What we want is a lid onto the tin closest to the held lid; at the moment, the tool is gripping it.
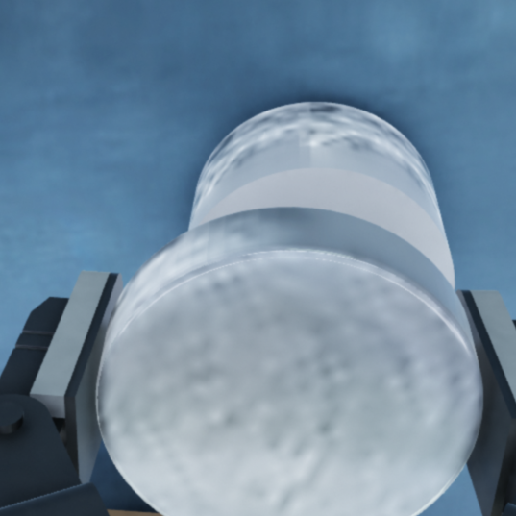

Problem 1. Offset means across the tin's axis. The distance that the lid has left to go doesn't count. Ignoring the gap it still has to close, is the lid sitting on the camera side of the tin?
Yes

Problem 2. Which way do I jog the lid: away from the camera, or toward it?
away

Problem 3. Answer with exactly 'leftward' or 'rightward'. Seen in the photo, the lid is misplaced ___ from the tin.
leftward

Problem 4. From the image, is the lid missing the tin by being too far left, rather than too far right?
Yes
